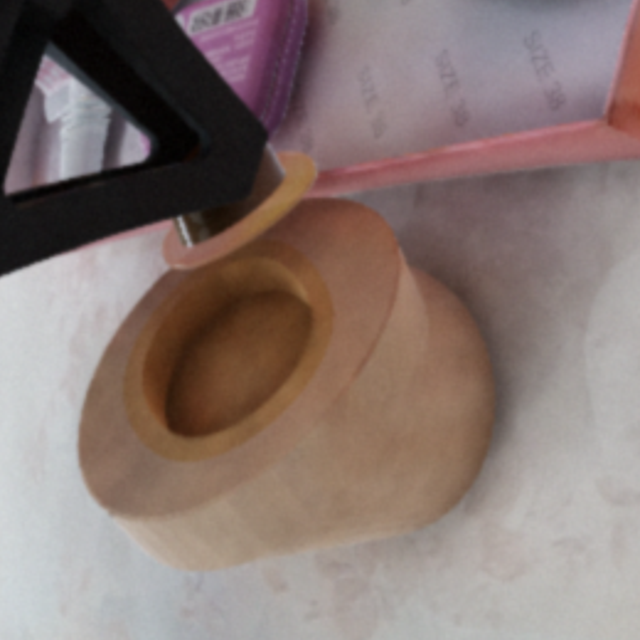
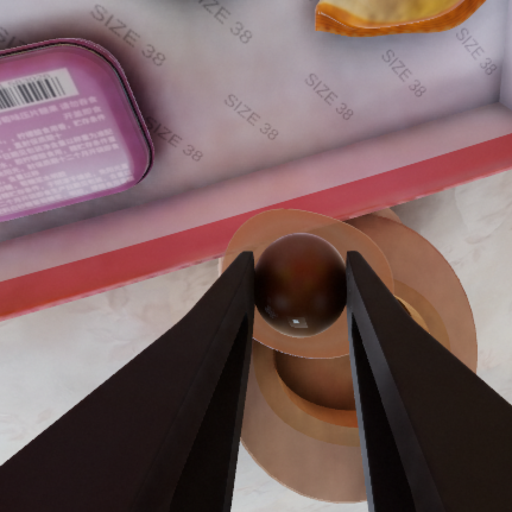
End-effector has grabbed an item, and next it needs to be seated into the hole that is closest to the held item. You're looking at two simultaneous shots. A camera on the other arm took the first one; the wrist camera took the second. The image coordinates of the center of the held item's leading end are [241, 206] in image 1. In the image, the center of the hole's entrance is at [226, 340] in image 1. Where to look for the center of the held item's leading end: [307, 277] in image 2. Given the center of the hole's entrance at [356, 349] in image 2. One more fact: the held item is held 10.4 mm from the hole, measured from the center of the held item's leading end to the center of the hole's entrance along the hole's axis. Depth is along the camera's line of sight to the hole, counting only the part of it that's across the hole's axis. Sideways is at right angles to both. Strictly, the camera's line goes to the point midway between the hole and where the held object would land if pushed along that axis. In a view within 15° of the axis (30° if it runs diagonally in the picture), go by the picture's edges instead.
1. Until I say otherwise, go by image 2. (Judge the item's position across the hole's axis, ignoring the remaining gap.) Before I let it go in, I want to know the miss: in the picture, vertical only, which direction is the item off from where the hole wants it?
Up
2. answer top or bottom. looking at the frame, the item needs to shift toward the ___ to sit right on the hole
bottom
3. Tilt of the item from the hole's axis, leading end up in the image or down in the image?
Down
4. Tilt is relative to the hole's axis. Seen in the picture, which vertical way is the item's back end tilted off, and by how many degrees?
Up, 6°
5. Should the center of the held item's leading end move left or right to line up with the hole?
Right
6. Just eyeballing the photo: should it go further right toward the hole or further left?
It should go further right.
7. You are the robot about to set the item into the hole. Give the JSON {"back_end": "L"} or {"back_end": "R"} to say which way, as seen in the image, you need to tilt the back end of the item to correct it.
{"back_end": "R"}
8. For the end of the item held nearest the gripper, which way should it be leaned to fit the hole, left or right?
right
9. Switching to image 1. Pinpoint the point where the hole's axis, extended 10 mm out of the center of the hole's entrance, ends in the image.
[205, 307]
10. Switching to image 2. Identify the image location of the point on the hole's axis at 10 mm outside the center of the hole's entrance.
[366, 361]
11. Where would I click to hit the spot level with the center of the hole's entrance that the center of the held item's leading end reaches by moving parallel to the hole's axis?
[300, 271]
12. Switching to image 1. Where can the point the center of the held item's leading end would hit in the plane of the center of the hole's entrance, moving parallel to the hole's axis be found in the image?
[258, 241]
